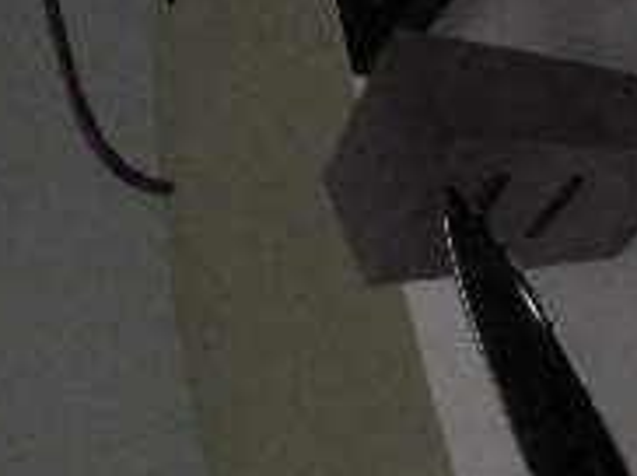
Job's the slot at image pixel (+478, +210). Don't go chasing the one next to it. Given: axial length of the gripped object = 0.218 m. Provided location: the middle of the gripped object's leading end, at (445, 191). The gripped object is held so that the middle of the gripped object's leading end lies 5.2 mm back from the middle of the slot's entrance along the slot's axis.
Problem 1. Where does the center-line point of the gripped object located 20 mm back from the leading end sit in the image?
(490, 286)
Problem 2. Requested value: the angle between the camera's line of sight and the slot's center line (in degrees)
60
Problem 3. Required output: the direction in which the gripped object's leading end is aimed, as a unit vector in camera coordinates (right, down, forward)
[-0.35, -0.74, 0.57]
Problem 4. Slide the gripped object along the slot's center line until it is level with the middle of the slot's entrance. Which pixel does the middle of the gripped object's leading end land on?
(433, 169)
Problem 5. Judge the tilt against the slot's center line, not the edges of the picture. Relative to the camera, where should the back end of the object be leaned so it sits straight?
Away from the camera
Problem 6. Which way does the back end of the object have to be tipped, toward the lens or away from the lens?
Away from the lens
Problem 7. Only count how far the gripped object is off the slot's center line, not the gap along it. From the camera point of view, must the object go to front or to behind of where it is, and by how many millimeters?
To behind, 20.1 mm
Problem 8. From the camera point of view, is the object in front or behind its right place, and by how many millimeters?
In front, 20.1 mm
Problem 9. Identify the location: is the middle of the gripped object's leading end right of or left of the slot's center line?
left
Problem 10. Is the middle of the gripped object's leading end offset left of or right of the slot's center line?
left
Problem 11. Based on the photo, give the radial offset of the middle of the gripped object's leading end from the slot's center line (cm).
2.04
